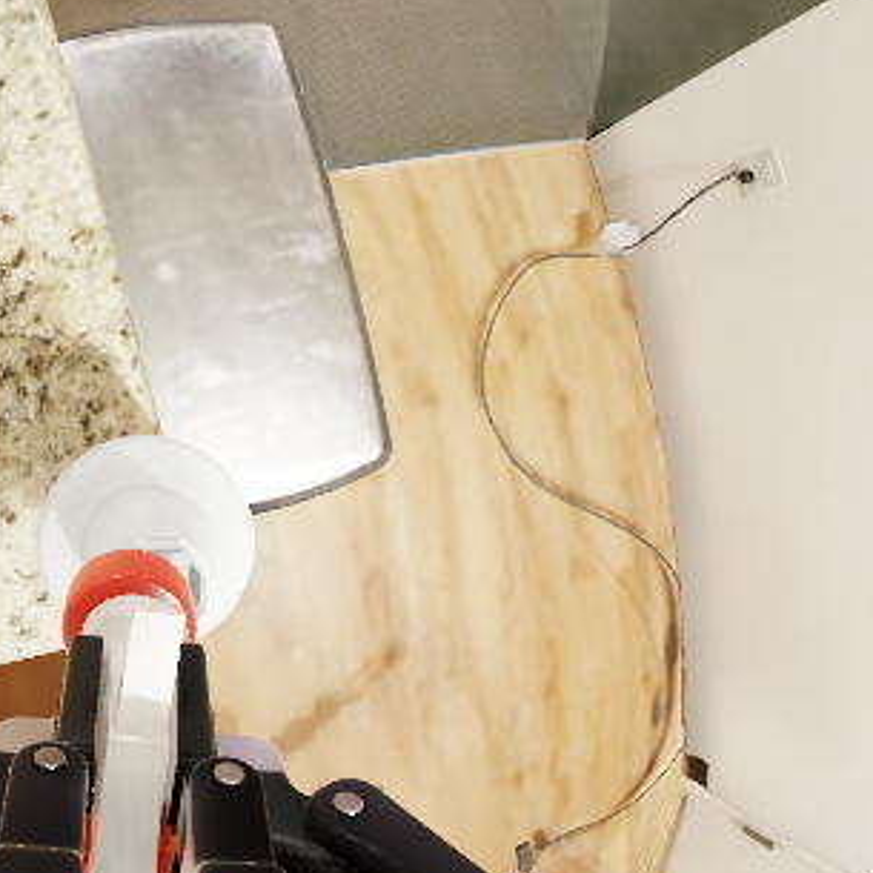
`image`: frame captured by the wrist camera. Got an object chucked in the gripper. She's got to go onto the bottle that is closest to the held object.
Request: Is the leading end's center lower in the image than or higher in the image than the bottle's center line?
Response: lower
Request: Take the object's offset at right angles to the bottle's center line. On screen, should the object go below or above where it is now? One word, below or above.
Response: above
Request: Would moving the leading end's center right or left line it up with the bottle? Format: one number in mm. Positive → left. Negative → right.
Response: -9.3
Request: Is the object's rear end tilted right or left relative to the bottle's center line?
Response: left
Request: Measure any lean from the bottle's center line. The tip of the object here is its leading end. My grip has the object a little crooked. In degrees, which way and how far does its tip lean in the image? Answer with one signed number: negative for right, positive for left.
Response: -1.7°
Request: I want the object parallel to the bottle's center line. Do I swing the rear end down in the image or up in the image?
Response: up
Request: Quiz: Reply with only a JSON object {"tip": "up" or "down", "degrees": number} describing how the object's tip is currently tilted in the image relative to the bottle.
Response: {"tip": "up", "degrees": 13.2}
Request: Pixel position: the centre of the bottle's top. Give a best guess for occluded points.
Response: (163, 595)
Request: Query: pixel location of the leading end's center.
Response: (129, 607)
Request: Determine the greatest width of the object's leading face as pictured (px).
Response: 128
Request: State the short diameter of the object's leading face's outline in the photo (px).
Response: 113
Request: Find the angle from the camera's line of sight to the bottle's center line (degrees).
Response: 13.5
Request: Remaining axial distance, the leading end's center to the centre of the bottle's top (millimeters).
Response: Can't tell exactly when looking along the axis: roughly 0 to 18 mm. A look from the side would settle it.
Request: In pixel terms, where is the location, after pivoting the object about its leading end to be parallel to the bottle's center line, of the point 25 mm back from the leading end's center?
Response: (132, 633)
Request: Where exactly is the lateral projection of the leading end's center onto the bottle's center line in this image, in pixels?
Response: (165, 601)
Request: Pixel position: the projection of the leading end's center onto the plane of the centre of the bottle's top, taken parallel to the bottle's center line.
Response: (128, 601)
